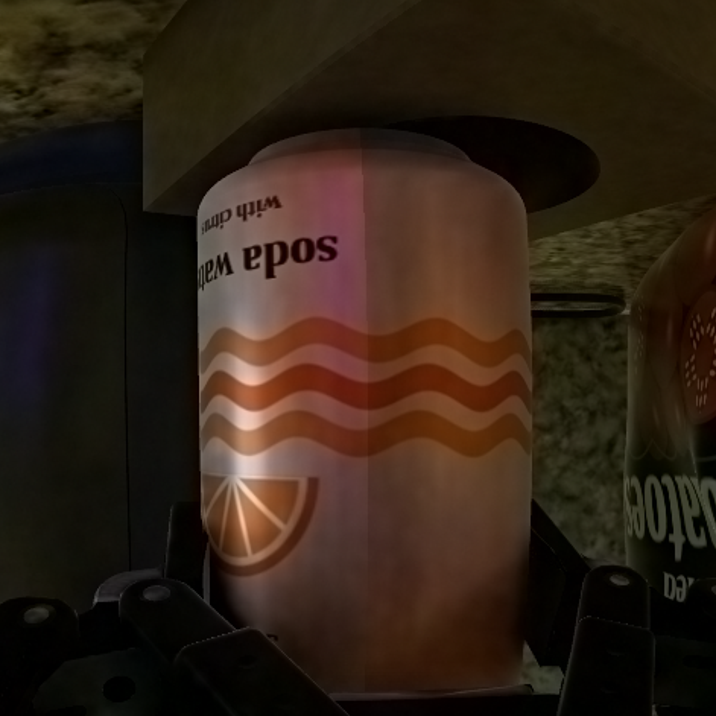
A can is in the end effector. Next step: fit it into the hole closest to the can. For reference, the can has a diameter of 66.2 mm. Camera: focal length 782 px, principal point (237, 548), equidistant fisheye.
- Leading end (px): (359, 167)
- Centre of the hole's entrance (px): (452, 178)
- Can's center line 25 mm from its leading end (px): (363, 284)
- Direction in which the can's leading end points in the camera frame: [-0.01, -0.99, -0.15]
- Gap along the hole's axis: 3.1 mm
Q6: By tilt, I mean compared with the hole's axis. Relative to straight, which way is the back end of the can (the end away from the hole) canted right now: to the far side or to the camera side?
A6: Far side
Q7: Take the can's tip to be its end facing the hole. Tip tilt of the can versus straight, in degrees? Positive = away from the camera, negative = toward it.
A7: -3°
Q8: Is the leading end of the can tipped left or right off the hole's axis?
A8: Right
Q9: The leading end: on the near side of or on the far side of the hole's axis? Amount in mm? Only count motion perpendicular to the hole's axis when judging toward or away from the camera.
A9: 16.8 mm to the near side
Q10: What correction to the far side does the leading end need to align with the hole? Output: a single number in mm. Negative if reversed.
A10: 16.8
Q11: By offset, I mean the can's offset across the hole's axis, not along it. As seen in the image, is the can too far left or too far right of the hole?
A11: Too far left
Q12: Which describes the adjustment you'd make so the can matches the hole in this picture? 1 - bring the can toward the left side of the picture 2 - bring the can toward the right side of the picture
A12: 2
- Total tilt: 3°
